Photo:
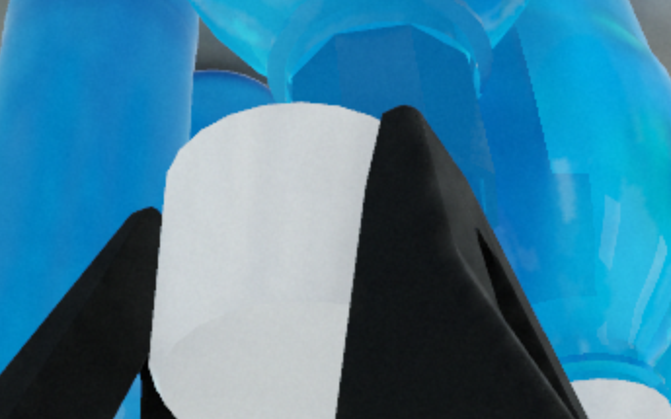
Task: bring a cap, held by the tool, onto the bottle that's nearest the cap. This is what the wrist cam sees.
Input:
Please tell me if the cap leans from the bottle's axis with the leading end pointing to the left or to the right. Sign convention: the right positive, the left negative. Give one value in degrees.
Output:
1
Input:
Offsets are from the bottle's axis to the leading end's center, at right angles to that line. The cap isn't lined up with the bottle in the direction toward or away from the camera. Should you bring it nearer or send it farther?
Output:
Farther
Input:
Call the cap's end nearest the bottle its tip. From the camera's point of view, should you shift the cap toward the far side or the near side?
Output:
The far side
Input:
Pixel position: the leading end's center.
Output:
[297, 198]
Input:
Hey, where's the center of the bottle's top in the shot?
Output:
[398, 211]
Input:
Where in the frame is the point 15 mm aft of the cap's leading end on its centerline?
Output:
[301, 309]
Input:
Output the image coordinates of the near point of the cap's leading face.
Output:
[283, 102]
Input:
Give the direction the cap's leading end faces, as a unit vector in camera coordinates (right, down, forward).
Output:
[0.04, -0.62, 0.79]
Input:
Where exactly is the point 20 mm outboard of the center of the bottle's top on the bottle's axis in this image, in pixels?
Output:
[420, 359]
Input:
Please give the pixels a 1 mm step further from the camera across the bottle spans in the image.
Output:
5.1
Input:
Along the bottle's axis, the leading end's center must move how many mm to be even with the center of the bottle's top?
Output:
4 mm
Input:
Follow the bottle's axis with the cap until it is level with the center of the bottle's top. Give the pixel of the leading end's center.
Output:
[295, 168]
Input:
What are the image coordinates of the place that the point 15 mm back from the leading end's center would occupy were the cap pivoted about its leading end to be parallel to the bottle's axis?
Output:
[303, 311]
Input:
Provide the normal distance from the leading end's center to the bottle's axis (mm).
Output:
15 mm
